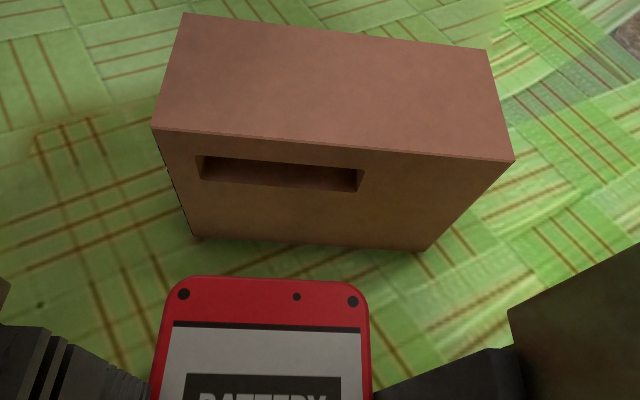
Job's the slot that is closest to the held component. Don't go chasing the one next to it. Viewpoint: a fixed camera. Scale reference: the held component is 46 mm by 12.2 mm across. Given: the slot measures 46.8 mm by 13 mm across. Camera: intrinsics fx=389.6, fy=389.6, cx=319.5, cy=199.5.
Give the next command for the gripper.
It's lined up and straight, so guide it straight in.
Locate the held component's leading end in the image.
(271, 284)
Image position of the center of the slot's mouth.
(280, 175)
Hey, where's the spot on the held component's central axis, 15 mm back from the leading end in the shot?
(266, 348)
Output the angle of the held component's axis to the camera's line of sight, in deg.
73
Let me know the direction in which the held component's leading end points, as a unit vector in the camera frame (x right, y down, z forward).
[0.01, -0.87, 0.49]
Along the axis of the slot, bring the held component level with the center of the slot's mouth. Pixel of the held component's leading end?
(280, 174)
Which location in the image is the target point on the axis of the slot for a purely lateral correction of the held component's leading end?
(271, 284)
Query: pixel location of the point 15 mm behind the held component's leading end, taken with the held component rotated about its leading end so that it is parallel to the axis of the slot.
(266, 348)
